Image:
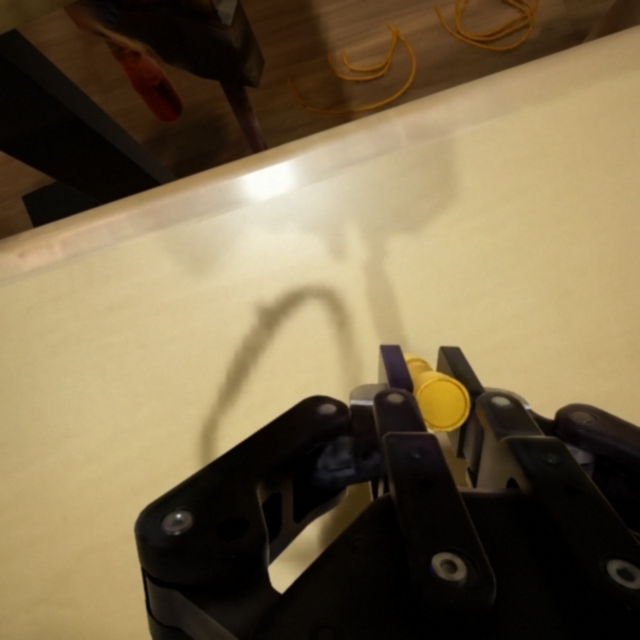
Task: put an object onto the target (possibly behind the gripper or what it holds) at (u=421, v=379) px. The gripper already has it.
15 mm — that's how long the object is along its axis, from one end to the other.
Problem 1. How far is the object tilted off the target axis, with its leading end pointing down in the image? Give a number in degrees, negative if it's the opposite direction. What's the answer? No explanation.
0
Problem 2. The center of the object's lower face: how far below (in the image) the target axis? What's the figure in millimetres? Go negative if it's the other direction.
0.6
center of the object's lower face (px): (431, 396)
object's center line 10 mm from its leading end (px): (438, 401)
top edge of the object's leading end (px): (431, 371)
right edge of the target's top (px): (436, 379)
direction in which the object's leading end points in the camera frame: [0.04, 0.02, 1.00]
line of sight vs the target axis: 12°
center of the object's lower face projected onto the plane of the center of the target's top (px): (410, 380)
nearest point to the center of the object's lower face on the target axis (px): (445, 394)
